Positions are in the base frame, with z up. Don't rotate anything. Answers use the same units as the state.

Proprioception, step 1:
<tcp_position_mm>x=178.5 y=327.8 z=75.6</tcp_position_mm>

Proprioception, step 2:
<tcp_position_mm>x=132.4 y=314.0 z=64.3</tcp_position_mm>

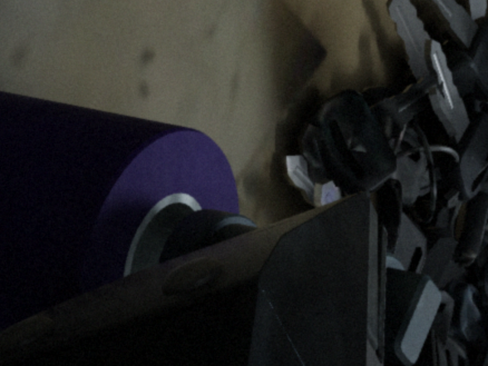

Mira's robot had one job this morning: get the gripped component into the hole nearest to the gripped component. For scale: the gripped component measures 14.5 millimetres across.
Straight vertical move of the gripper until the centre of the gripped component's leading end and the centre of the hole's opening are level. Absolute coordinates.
x=132.4 y=314.0 z=57.8
